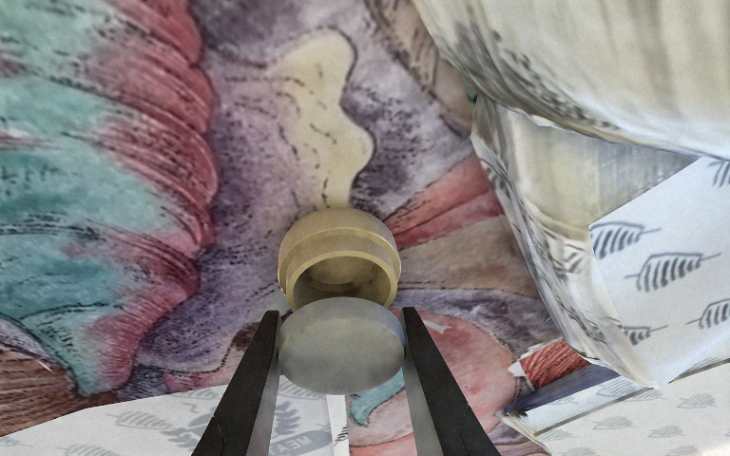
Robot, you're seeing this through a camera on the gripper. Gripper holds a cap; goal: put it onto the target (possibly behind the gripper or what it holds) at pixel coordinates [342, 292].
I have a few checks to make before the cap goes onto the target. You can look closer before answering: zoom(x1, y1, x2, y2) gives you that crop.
zoom(220, 246, 430, 456)
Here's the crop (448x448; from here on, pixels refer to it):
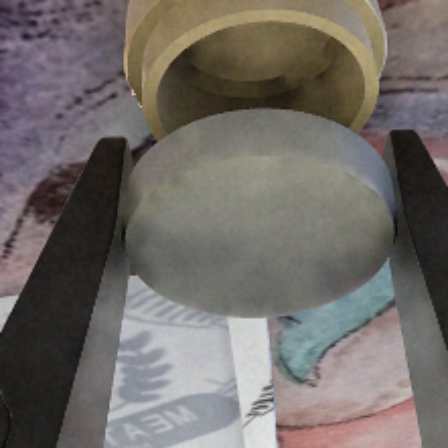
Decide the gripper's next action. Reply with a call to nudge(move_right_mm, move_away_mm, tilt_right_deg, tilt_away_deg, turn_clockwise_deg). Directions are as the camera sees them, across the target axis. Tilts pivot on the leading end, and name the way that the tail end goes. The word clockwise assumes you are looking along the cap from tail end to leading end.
nudge(1.7, -16.3, 3, 1, 0)
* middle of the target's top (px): (261, 99)
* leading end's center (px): (260, 197)
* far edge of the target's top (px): (269, 175)
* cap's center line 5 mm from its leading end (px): (260, 226)
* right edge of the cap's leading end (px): (391, 188)
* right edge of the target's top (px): (379, 86)
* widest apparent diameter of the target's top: 239 px
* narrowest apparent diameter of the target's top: 165 px
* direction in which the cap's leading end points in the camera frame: [-0.06, -0.61, 0.79]
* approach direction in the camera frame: [-0.12, -0.61, 0.78]
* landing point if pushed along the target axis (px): (257, 174)
